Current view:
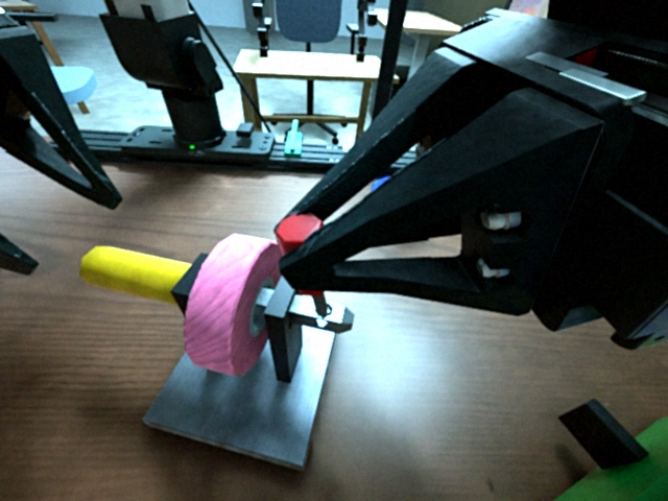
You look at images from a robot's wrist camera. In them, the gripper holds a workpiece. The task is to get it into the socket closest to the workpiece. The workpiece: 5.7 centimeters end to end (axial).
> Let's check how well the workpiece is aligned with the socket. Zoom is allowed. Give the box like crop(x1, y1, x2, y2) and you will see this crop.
crop(280, 290, 390, 400)
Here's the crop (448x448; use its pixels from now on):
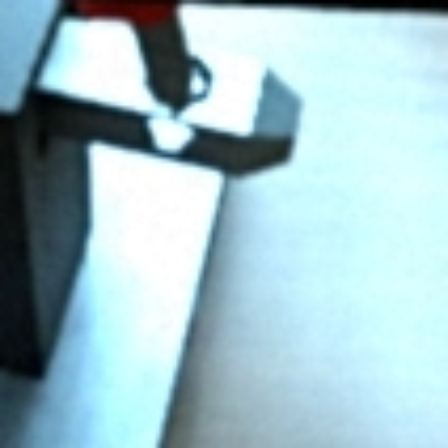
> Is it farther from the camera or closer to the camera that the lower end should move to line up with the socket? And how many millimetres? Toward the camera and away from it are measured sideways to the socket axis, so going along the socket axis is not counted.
farther, 8.8 mm
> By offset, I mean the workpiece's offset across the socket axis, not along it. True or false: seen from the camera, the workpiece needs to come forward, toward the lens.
False
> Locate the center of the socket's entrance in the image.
[178, 80]
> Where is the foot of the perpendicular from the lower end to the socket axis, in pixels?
[180, 44]
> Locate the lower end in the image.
[179, 107]
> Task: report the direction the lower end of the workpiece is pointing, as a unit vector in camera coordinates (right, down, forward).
[0.12, 0.69, 0.72]
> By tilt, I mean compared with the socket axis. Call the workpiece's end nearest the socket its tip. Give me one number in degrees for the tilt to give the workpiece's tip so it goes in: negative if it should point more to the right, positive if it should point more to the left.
+11°
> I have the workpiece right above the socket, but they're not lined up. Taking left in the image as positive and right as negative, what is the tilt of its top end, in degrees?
11°
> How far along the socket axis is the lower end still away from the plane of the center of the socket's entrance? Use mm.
7.8 mm
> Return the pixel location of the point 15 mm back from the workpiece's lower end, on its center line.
[158, 34]
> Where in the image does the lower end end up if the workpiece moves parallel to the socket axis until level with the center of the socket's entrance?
[176, 143]
